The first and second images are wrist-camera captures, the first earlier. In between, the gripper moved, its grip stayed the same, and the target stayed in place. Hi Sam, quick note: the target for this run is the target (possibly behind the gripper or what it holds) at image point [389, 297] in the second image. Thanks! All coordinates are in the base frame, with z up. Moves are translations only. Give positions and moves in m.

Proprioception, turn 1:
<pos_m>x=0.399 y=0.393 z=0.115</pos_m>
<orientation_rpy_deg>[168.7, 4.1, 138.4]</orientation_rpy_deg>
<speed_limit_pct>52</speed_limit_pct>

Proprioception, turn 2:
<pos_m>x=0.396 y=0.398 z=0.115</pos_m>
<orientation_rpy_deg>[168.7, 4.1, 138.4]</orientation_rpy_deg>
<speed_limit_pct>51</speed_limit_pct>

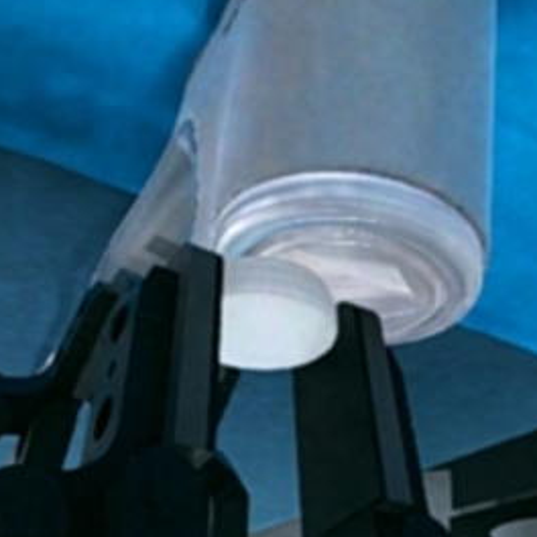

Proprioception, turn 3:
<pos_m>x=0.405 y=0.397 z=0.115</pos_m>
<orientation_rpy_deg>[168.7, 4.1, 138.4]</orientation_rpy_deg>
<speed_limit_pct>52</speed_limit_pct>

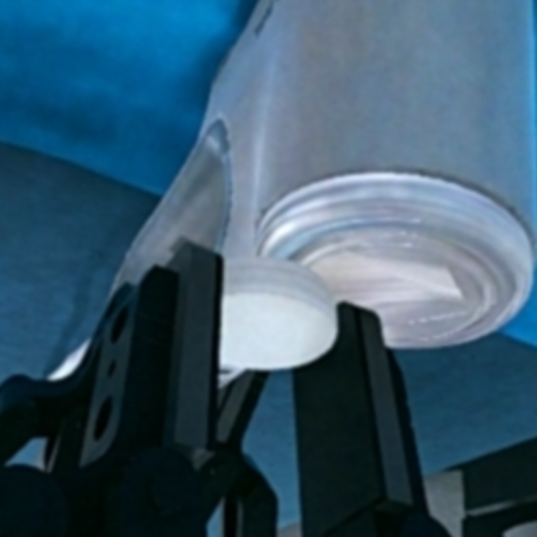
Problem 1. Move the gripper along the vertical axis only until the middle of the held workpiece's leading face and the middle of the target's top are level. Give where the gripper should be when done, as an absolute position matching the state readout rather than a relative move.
x=0.405 y=0.397 z=0.111
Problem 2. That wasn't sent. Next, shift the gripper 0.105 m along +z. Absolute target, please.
x=0.405 y=0.397 z=0.220
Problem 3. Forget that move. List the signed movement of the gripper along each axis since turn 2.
x=0.009 y=-0.001 z=0.000
